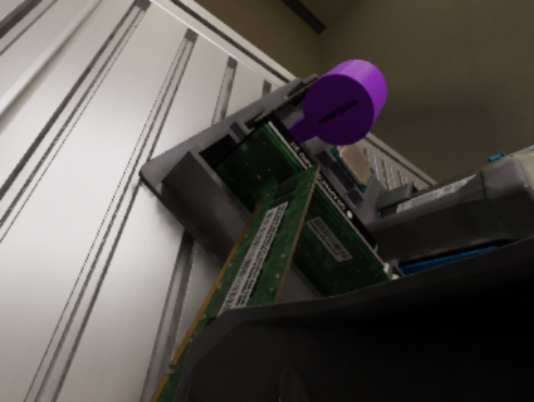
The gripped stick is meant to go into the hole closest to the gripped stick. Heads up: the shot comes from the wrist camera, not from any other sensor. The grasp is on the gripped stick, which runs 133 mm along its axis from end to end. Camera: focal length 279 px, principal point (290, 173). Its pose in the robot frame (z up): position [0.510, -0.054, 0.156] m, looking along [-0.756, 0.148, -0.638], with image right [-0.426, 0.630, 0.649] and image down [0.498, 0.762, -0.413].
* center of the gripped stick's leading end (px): (290, 179)

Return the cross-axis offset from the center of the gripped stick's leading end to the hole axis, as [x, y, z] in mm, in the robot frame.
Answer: [0.0, -3.2, -7.3]

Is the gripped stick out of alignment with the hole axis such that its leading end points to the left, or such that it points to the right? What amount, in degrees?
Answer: left, 10.6 degrees
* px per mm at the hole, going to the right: 1.4
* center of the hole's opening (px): (336, 112)

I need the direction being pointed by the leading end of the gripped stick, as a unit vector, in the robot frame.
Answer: [-0.98, -0.14, -0.12]
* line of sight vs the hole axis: 25.7 degrees
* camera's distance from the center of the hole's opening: 19.7 cm
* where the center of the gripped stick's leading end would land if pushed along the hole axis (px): (347, 110)

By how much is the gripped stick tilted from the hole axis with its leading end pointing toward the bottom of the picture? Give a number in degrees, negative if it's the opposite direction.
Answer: -1.3
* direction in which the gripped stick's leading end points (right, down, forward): [0.25, -0.55, 0.79]

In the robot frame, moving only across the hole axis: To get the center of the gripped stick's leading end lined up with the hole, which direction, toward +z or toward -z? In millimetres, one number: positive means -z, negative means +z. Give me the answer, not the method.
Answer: 7.3
